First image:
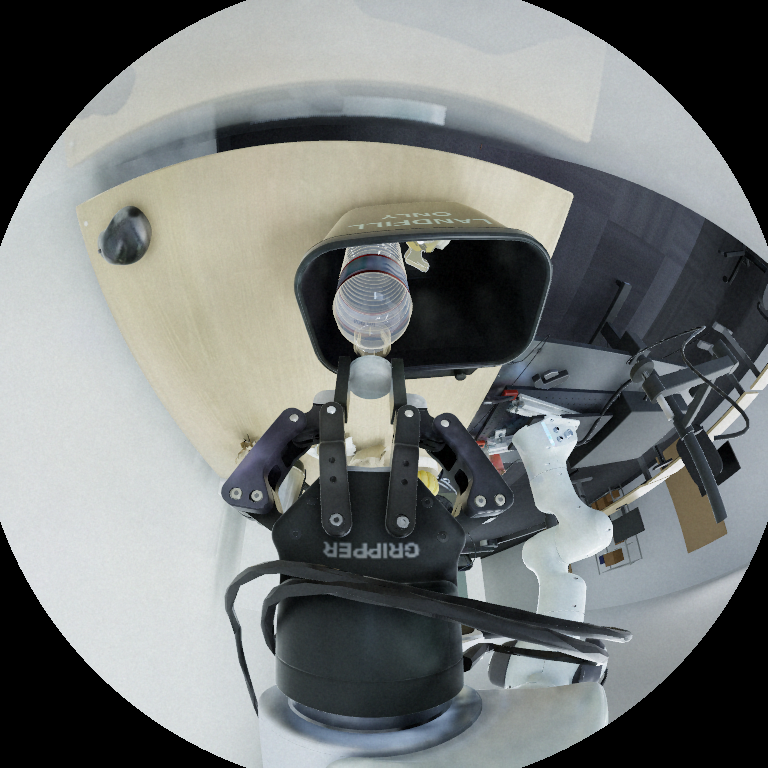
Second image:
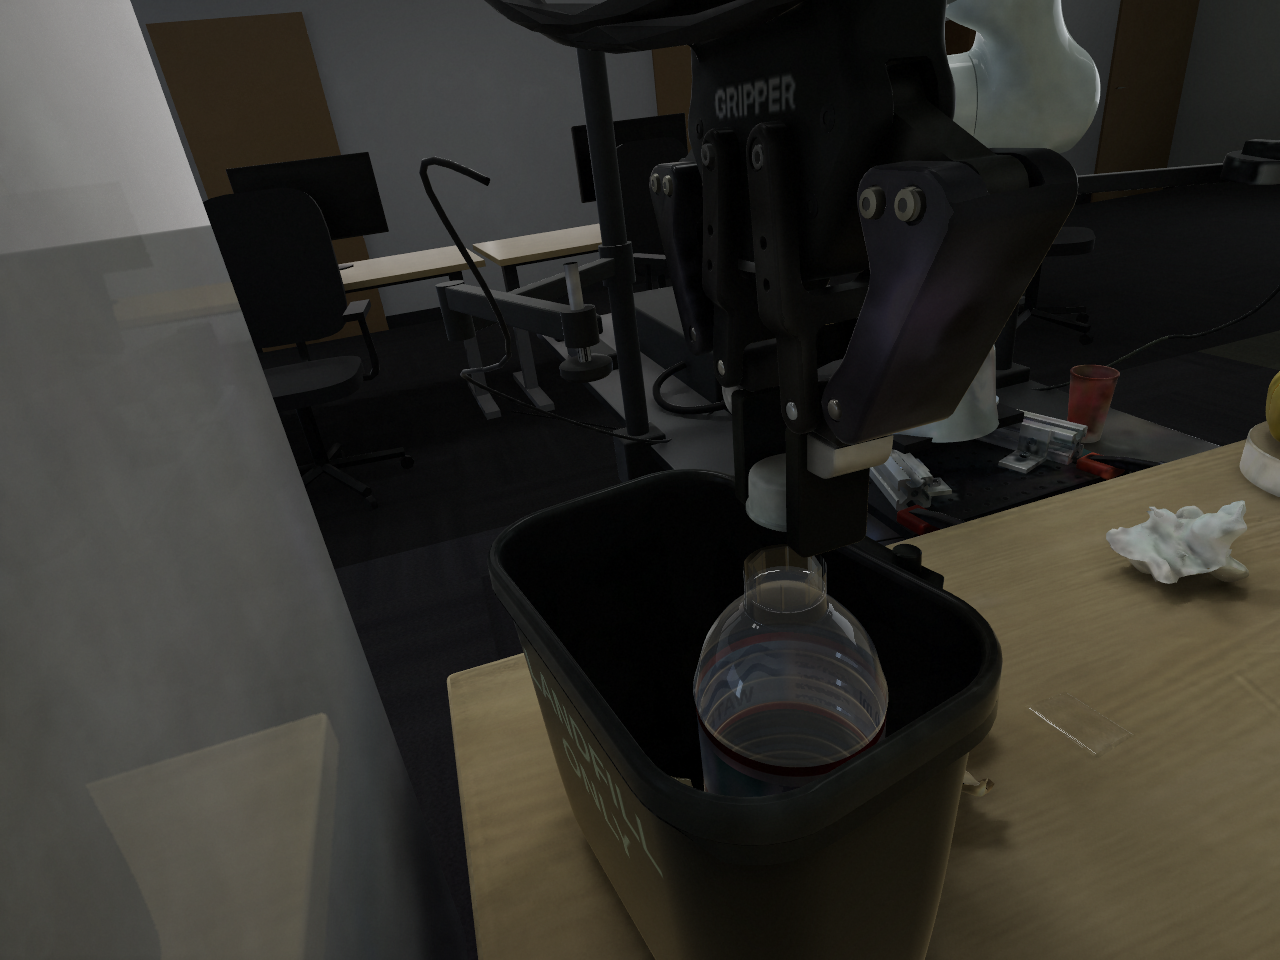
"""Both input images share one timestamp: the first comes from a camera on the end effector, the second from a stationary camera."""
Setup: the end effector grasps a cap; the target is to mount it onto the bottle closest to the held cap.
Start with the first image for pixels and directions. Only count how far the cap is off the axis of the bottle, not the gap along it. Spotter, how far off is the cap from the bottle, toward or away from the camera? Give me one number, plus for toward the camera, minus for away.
-3.9 mm
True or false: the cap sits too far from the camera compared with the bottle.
True
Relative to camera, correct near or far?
Near
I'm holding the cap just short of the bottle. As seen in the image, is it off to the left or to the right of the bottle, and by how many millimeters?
To the left, 0.9 mm
